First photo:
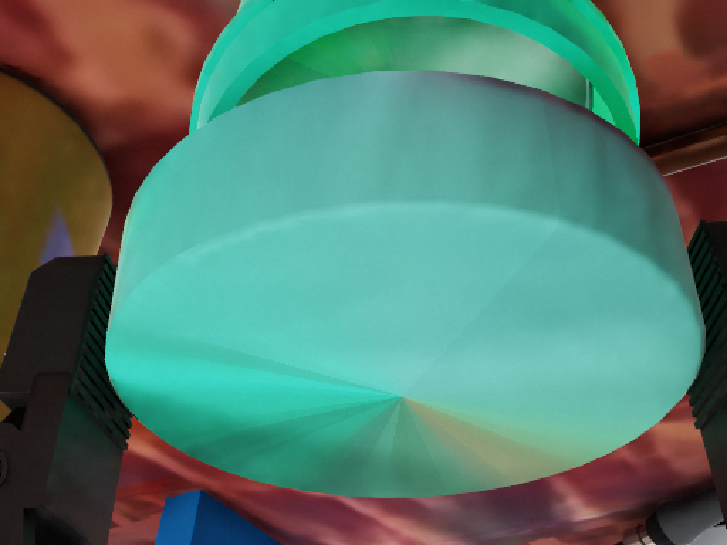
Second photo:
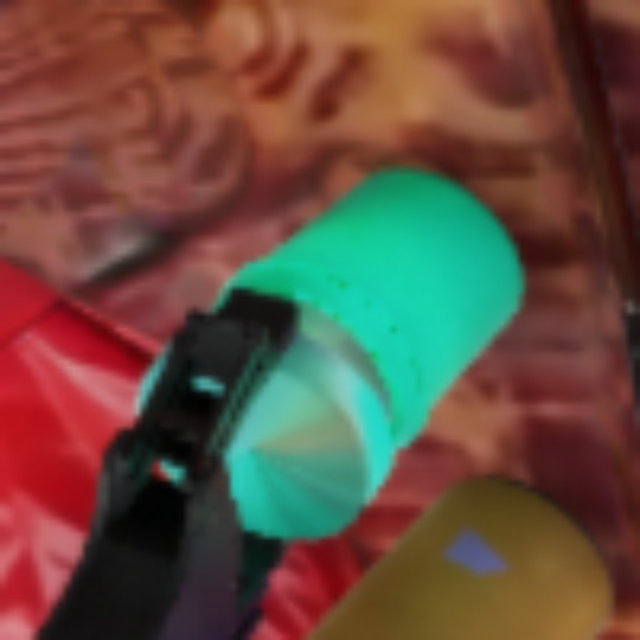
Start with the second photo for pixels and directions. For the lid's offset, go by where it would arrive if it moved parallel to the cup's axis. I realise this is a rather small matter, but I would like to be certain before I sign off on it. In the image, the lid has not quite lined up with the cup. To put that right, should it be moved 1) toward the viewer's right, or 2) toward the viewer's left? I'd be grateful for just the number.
2
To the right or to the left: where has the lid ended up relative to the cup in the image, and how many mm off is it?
To the right, 1.6 mm
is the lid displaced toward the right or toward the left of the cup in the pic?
toward the right
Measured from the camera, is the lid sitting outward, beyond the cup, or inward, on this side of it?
Outward
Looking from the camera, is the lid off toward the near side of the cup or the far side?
Far side
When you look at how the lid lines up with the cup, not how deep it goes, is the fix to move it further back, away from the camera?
No
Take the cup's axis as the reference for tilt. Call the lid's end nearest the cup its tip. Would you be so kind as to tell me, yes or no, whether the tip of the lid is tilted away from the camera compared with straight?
Yes
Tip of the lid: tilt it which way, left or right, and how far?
7.7° to the right
